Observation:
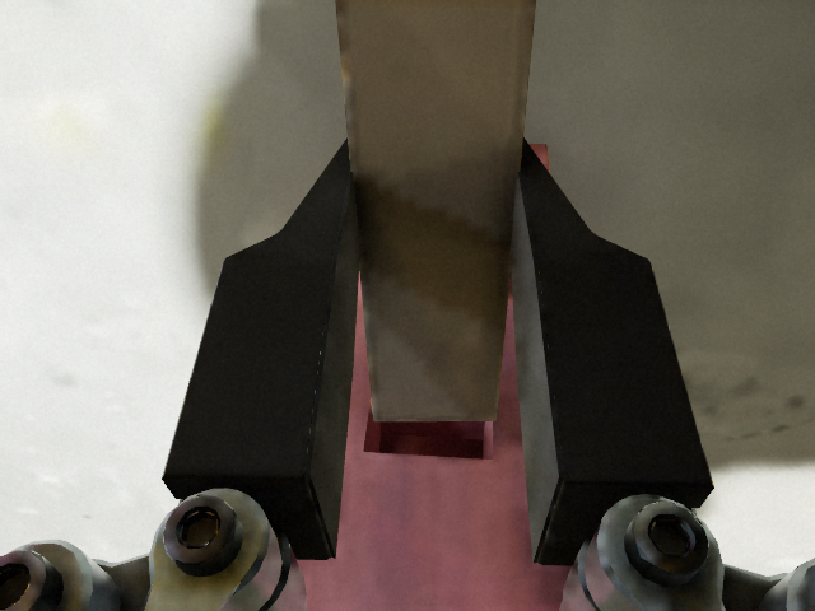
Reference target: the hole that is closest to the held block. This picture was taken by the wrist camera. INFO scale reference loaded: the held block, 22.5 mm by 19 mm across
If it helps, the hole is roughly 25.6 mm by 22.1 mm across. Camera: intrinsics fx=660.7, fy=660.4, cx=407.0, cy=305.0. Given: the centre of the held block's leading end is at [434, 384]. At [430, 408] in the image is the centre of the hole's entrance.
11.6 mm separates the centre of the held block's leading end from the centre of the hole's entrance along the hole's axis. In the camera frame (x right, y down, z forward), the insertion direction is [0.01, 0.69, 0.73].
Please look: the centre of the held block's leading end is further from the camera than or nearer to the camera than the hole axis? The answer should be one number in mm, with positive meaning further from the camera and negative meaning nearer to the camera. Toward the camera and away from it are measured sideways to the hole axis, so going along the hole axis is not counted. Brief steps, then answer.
Leading end at [434, 384], hole at [430, 408]
Gap along the axis ≈ 11.6 mm
Pushed straight in, it lands at [433, 417]
Its miss has a component of 8.7 px nearer to the camera
Scale that way ≈ 4.06 px/mm
Offset = 8.7 / 4.06 = 2.1 mm
Answer: -2.1
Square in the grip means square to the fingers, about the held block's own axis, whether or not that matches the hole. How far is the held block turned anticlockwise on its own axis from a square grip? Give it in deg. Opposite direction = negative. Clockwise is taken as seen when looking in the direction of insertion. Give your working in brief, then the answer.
Across its leading end, its midline runs from [375, 384] to [492, 383]
Square in the fingers, that would run from [375, 383] to [492, 384]
So it's rolled about 1° anticlockwise
Answer: 1
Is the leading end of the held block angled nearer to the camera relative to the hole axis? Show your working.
If it were straight, the held block would be seen about 36° from end-on
It's seen about 43° from end-on
Its rear end leans 43 - 36 = 7° further from the camera, so its leading end points nearer to the camera
Answer: yes
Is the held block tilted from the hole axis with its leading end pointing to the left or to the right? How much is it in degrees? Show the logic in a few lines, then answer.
Leading end at [434, 384]
50 mm back along its center line: [434, 145]
If it were straight, that would be at [439, 166]
The difference has a component of 5.9 px to the left
At about 7.1 px/mm, that's 5.9 / 7.1 = 0.8 mm
Its rear end leans asin(0.8 / 50) = 1° that way, so its leading end points to the right
Answer: 1° right
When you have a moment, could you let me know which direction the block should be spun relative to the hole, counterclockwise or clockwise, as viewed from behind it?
Clockwise
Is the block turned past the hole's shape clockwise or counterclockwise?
counterclockwise
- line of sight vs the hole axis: 34°
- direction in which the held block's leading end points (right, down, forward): [0.03, 0.76, 0.64]
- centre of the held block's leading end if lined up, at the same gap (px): [431, 375]
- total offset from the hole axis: 2.2 mm
